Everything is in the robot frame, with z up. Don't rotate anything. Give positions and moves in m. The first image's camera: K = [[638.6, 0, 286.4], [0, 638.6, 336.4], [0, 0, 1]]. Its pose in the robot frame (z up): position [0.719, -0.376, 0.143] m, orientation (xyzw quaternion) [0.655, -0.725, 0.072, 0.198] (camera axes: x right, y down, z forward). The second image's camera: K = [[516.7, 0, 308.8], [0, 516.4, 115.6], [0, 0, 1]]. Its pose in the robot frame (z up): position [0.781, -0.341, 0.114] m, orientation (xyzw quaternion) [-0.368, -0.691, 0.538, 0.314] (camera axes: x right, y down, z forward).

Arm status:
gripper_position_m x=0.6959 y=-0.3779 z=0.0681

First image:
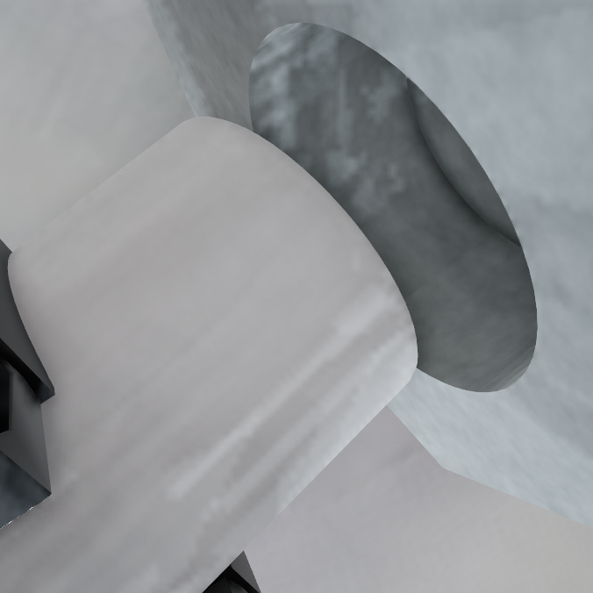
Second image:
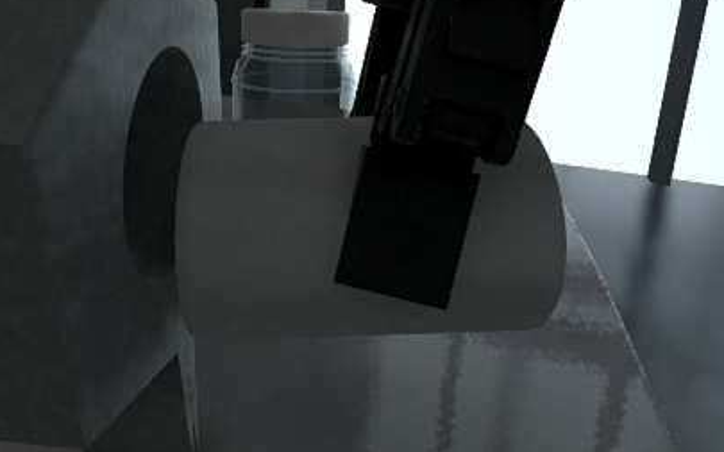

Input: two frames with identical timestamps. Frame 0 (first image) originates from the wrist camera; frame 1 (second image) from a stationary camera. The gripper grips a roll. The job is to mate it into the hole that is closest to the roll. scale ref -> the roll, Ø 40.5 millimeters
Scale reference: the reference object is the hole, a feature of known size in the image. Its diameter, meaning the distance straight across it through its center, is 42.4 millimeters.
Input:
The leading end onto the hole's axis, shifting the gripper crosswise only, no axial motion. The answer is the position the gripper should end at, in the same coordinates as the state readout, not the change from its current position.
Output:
x=0.6971 y=-0.3772 z=0.0813
